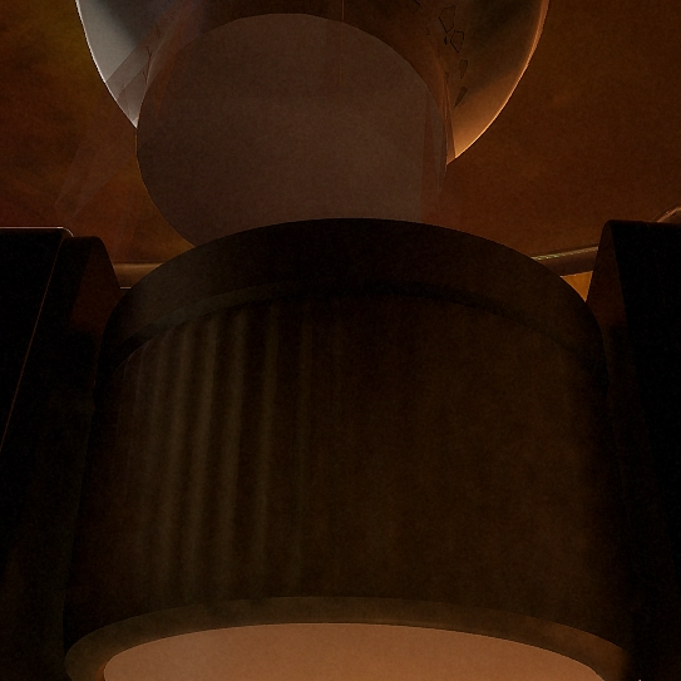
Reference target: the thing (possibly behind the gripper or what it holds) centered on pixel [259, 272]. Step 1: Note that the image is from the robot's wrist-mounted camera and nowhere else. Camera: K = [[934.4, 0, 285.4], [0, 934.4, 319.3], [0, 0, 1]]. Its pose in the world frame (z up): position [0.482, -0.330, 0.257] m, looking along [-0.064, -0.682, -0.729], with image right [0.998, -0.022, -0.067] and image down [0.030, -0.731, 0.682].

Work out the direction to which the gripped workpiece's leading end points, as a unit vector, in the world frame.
[-0.02, 0.22, -0.98]
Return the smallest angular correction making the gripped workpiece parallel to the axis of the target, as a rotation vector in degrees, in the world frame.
[-13, -1, 0]
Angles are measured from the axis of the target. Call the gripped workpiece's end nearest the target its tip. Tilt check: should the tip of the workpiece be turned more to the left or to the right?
right
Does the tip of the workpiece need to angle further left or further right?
Further right
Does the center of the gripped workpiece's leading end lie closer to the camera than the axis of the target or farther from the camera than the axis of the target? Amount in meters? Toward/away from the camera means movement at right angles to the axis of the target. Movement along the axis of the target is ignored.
0.005 m farther
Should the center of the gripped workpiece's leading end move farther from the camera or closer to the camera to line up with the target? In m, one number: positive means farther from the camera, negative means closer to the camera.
-0.005
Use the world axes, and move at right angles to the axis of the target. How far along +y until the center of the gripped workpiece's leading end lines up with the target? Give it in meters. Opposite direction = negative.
0.005
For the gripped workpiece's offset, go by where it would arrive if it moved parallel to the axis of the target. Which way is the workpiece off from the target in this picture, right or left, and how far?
Right, 6 mm
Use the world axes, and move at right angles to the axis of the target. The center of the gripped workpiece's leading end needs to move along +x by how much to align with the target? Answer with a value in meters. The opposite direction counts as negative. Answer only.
-0.006
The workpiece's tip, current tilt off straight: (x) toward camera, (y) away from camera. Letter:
x
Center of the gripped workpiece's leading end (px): x=347, y=381
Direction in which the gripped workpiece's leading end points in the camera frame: [0.04, -0.82, 0.56]
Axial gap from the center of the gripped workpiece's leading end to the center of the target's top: 0.005 m
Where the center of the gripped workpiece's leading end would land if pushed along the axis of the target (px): x=349, y=328
